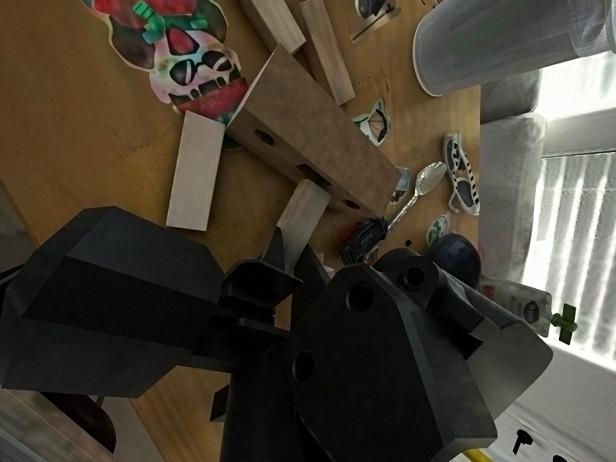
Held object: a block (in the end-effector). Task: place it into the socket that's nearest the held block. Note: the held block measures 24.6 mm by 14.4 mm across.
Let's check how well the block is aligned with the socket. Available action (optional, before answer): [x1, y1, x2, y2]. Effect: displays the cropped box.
[250, 140, 370, 260]
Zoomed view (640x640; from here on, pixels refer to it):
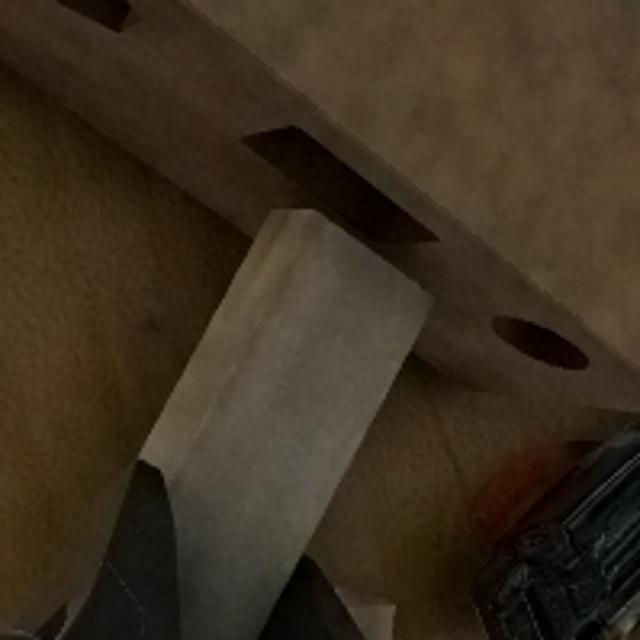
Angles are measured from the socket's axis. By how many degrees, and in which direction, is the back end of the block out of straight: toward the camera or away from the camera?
3°, away from the camera
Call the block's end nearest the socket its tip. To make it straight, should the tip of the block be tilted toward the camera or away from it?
The tip should be tilted 3° away from the camera.
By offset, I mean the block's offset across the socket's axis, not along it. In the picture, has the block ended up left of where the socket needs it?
No
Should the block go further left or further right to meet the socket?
left
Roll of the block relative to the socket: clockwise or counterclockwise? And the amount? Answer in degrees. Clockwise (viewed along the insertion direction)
Counterclockwise, 1 degree
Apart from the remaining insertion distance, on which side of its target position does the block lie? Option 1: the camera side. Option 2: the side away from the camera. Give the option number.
2
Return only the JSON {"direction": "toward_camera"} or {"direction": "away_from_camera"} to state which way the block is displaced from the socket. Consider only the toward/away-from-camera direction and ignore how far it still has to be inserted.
{"direction": "away_from_camera"}
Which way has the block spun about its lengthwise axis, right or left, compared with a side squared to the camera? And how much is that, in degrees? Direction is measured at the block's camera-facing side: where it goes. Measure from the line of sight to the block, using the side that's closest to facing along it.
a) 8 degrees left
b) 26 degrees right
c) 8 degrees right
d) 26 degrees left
b
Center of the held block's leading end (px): [354, 254]
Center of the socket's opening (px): [339, 189]
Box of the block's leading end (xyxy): [268, 207, 440, 299]
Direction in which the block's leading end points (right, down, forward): [0.47, -0.88, 0.05]
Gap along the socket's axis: 3.1 mm
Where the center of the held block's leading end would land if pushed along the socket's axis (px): [363, 235]
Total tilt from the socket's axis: 3 degrees
